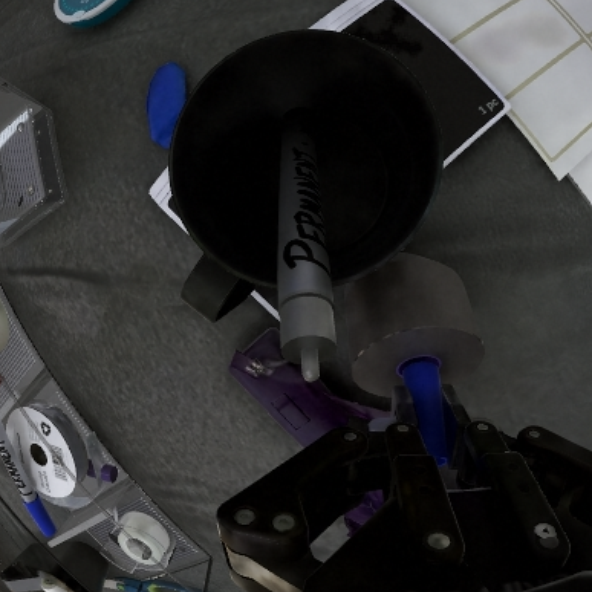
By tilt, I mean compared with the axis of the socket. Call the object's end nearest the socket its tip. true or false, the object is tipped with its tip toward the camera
false
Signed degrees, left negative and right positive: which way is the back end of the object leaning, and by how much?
-4°
